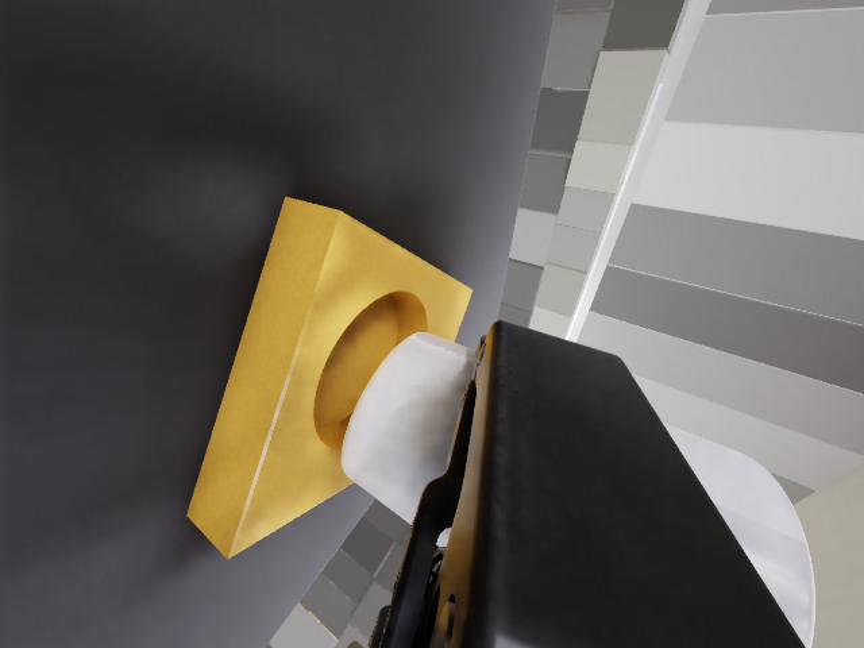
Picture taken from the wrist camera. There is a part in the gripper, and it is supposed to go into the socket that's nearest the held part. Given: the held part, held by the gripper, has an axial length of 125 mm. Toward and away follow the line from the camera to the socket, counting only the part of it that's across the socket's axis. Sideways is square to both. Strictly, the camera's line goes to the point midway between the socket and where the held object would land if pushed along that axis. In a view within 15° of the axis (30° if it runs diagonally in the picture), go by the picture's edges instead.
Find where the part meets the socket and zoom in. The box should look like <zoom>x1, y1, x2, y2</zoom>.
<zoom>170, 190, 550, 570</zoom>
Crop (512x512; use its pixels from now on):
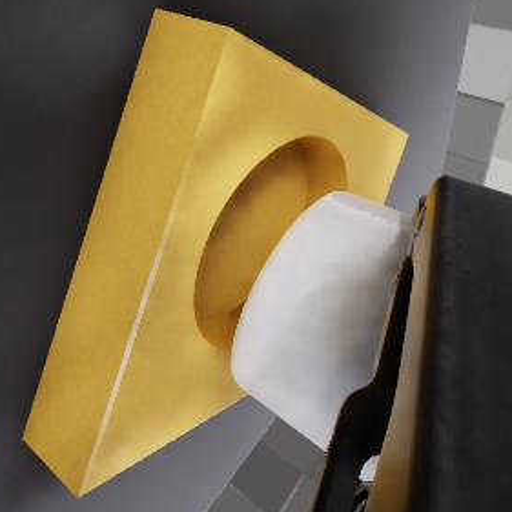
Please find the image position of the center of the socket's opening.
(286, 242)
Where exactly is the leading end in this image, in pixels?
(297, 282)
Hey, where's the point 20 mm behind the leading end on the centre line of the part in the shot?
(349, 310)
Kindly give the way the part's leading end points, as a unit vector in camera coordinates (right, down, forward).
[-0.88, -0.38, 0.29]
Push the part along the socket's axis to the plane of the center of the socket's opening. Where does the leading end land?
(283, 274)
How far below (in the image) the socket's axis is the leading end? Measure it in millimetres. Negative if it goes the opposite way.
9.8
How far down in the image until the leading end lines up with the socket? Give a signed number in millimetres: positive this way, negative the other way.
-9.8
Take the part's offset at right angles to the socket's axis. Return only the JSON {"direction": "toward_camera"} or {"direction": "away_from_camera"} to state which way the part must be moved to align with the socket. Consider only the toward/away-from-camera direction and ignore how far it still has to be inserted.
{"direction": "toward_camera"}
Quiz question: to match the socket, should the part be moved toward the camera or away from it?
Toward it
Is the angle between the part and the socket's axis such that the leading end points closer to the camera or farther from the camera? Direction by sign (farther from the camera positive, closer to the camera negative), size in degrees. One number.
-7.4
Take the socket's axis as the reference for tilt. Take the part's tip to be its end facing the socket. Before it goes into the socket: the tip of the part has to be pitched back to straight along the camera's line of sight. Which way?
Away from the lens
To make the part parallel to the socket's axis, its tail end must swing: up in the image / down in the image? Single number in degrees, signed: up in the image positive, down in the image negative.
0.3
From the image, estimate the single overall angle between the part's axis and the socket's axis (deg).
7.4
